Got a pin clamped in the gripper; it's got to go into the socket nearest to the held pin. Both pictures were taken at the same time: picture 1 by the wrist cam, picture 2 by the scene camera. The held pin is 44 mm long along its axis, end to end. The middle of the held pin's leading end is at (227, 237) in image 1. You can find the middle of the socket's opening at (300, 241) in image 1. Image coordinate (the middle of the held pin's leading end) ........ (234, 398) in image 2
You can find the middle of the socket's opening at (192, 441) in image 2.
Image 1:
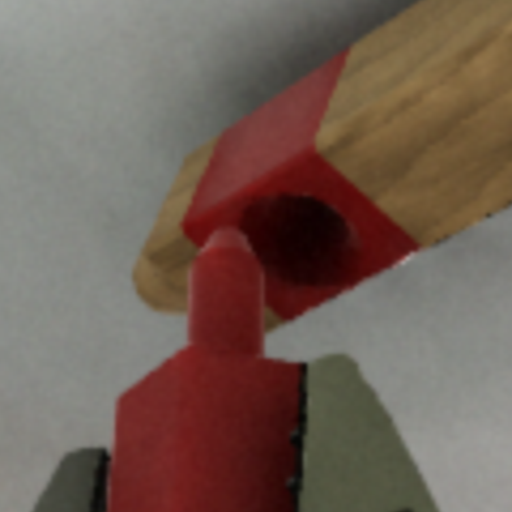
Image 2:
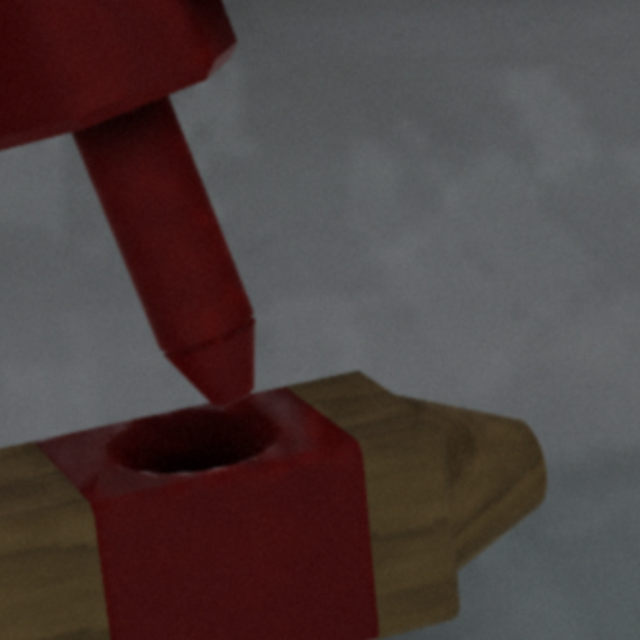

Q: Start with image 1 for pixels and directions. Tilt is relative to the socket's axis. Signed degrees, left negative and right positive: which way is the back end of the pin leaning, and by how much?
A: +15°
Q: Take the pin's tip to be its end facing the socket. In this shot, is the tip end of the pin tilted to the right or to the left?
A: It's tilted to the left.
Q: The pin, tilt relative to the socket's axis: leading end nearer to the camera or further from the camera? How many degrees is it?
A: 7° further
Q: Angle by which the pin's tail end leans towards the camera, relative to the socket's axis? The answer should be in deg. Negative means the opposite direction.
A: +7
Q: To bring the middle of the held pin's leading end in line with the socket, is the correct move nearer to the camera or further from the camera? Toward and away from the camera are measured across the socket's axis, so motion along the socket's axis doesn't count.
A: further
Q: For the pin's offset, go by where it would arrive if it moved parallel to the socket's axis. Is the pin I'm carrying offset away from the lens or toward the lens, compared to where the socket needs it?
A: It's offset toward the lens.
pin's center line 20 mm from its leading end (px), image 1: (223, 394)
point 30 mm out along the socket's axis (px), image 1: (210, 478)
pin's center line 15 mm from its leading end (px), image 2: (154, 200)
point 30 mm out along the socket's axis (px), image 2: (145, 34)
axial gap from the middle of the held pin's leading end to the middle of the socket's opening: 0.50 cm
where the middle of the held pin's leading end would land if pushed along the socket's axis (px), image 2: (241, 465)
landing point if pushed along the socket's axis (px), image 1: (242, 202)
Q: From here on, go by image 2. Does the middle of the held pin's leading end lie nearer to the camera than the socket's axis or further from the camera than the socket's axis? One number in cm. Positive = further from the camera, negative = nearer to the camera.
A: -0.62
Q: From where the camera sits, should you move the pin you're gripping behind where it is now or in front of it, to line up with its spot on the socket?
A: Behind
